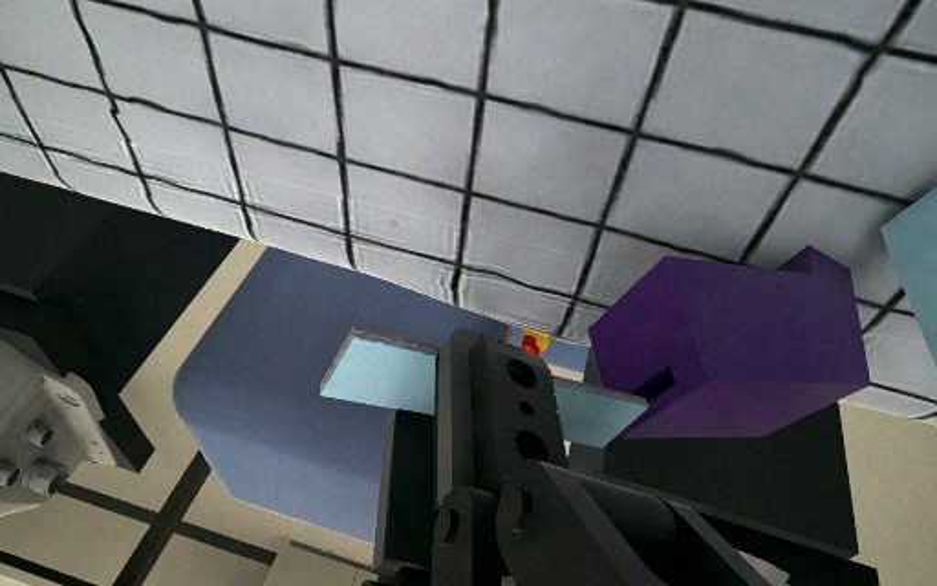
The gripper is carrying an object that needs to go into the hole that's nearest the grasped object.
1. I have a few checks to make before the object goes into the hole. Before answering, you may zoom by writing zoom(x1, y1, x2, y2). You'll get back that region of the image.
zoom(400, 196, 790, 586)
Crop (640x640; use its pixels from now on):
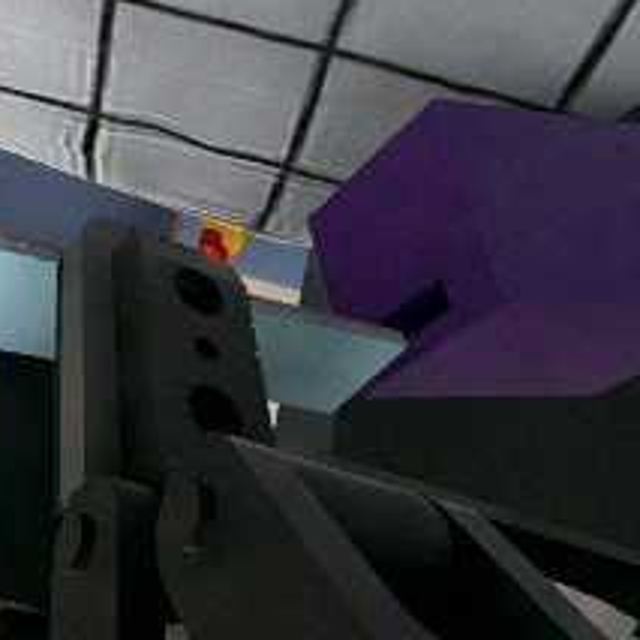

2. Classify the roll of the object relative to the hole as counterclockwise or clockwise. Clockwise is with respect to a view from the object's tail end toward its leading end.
counterclockwise

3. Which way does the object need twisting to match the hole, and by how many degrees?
Clockwise, 12°

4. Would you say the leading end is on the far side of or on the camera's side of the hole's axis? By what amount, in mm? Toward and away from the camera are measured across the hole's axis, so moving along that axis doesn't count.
1.1 mm to the camera's side

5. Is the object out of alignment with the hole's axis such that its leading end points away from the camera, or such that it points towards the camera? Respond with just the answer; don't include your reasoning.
away

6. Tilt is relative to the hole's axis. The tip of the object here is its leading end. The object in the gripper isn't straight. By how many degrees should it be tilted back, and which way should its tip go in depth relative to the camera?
5°, tip toward the camera

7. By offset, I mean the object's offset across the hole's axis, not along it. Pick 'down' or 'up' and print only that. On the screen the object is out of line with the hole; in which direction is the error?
down

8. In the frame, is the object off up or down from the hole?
down

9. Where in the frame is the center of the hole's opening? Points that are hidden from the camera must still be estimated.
(404, 321)

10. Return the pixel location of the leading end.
(365, 373)

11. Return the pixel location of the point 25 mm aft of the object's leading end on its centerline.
(234, 345)

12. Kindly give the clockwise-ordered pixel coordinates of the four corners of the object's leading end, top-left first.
(325, 399), (402, 331), (408, 345), (330, 414)

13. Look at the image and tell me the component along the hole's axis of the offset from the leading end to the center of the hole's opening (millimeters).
8.9

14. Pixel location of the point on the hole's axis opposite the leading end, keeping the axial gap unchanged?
(359, 320)

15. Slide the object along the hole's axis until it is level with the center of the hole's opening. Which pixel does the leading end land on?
(411, 373)
